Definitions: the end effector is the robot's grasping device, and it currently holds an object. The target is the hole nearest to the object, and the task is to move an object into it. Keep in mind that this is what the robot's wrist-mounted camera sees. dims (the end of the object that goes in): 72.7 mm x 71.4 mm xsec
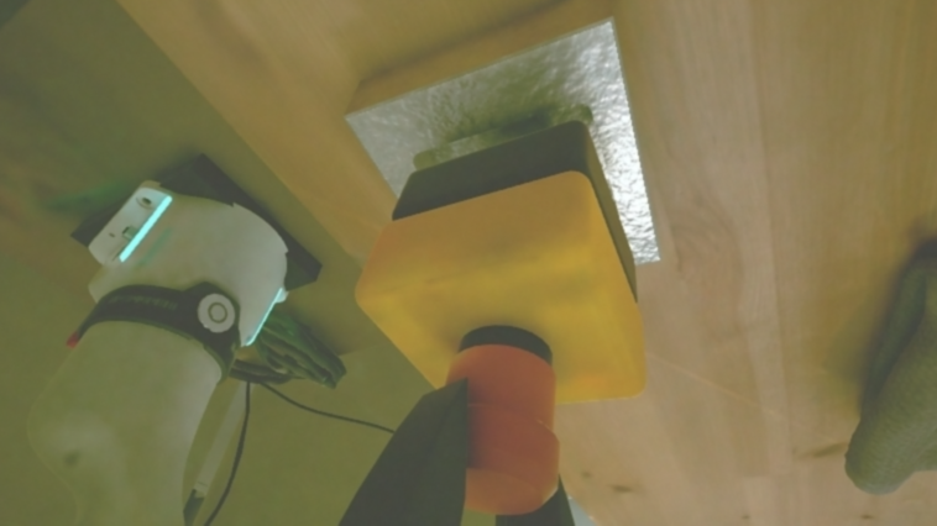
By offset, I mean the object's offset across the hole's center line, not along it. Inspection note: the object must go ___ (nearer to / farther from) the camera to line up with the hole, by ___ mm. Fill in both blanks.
Farther from, 11.3 mm
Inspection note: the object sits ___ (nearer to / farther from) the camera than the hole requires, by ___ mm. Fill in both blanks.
Nearer to, 11.3 mm
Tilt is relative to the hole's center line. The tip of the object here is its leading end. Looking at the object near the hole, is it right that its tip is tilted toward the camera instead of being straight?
No
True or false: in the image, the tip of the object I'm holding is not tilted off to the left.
True
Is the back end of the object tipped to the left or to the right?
left
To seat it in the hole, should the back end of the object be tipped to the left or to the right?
right
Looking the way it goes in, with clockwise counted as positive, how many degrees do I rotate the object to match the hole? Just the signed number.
+3.7
